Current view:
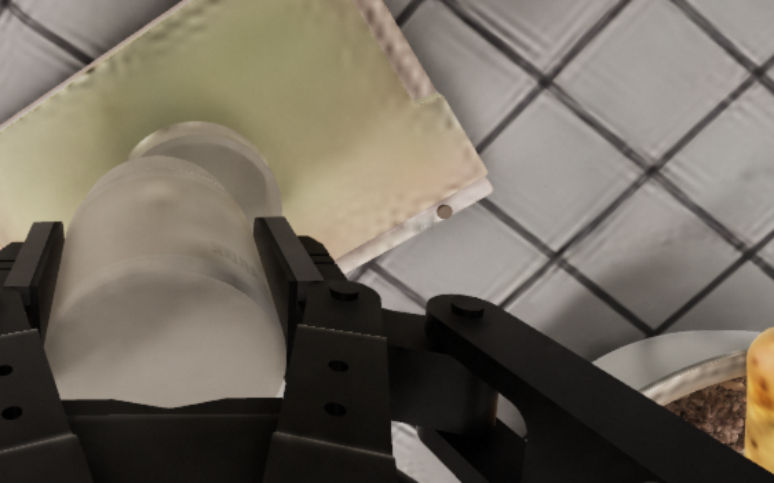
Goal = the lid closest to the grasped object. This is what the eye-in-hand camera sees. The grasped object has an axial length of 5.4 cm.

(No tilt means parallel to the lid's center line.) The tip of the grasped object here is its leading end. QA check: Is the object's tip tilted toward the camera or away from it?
The tip is tilted 5° toward the camera.
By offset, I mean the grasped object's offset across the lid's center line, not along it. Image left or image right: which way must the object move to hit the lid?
Image right
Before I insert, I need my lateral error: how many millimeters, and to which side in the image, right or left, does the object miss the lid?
11.3 mm, left
